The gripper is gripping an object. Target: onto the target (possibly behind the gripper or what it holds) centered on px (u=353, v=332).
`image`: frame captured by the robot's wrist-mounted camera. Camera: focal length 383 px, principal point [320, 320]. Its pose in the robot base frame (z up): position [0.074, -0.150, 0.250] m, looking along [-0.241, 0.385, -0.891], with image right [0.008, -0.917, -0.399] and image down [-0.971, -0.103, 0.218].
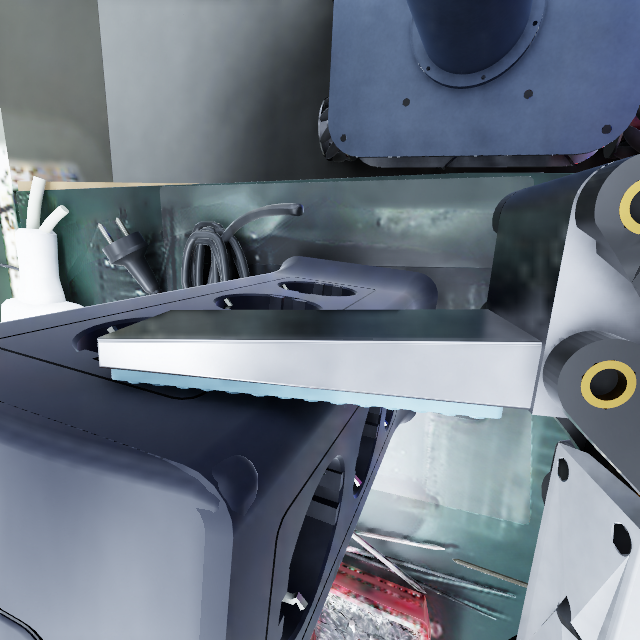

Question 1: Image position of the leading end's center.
[346, 339]
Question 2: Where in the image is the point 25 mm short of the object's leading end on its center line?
[335, 348]
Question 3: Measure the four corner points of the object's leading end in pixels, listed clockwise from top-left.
[280, 253], [441, 275], [414, 428], [268, 391]
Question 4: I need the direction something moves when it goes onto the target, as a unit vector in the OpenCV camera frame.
[0.40, -0.22, 0.89]
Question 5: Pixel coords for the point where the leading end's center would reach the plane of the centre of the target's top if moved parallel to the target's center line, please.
[354, 332]
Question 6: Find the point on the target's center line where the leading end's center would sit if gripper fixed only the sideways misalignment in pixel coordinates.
[344, 338]
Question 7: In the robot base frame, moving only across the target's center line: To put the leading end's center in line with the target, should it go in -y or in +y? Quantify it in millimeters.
+y, 1.1 mm
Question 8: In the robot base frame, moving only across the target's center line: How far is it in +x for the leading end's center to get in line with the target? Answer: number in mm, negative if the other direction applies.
+0.2
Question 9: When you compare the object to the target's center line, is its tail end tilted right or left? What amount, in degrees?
Right, 4.3°
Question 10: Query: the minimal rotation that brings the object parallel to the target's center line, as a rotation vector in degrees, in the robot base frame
[-4, -3, 0]
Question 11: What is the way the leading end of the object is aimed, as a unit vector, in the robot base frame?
[-0.06, 0.07, -1.00]
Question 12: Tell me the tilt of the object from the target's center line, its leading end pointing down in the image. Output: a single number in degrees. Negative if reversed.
+3.2
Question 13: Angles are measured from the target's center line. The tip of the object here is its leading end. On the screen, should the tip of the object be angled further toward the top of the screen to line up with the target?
Yes
